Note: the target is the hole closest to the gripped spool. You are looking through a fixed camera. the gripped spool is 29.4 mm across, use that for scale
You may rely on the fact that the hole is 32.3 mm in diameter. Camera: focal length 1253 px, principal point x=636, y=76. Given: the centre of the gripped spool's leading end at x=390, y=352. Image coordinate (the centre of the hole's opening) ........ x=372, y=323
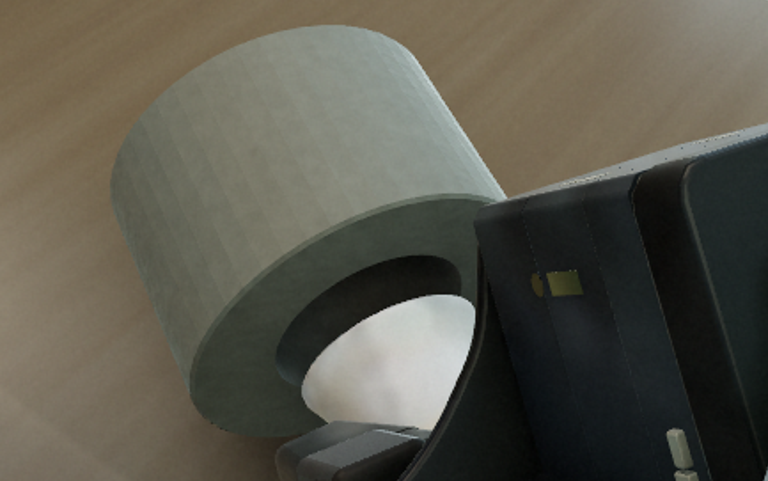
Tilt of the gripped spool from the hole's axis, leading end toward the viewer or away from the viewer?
toward

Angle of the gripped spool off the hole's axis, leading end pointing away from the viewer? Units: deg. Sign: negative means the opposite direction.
-3

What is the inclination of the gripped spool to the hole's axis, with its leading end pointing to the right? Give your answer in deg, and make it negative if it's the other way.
1

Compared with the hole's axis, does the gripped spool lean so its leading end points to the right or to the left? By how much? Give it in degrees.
right, 1 deg

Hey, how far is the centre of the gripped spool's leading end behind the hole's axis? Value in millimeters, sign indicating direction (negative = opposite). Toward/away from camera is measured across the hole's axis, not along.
-2
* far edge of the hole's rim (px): x=394, y=364
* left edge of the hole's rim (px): x=279, y=375
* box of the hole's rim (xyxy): [275, 254, 461, 388]
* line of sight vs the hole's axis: 60 deg
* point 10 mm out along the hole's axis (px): x=397, y=371
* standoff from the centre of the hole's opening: 7 mm
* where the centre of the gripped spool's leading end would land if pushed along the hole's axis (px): x=371, y=317
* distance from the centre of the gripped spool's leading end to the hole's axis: 2 mm
